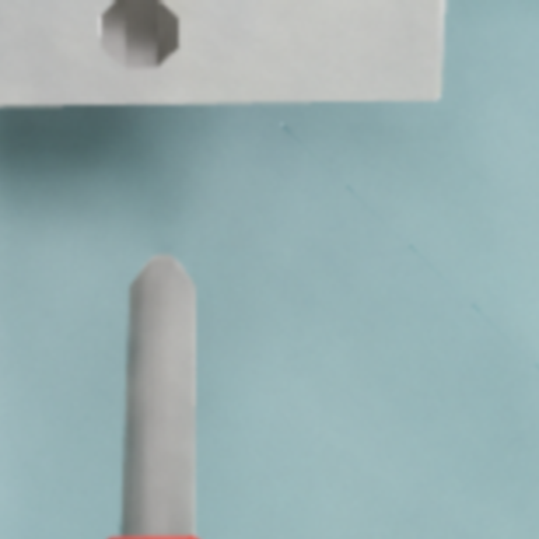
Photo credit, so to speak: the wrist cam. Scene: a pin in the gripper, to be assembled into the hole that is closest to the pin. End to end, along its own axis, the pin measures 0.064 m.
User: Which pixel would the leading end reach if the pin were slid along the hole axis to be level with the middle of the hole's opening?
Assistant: [163, 119]
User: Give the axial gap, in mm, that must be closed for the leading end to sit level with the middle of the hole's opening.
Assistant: 22 mm
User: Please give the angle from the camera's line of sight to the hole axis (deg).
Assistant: 28 degrees
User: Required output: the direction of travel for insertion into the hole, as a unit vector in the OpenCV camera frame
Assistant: [-0.05, -0.70, 0.72]
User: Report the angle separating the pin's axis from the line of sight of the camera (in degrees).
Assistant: 36 degrees
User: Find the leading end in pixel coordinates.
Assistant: [163, 266]
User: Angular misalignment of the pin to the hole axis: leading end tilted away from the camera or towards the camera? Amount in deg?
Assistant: towards, 3 degrees
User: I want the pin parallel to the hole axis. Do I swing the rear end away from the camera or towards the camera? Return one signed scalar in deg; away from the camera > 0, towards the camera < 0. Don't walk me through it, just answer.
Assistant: -3
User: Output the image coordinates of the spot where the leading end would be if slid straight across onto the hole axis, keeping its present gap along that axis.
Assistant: [136, 176]
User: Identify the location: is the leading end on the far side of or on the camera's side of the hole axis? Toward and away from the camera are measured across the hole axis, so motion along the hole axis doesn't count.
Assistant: far side
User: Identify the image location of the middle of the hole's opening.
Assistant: [139, 32]
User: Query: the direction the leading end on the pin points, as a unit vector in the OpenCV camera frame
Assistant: [-0.03, -0.73, 0.68]
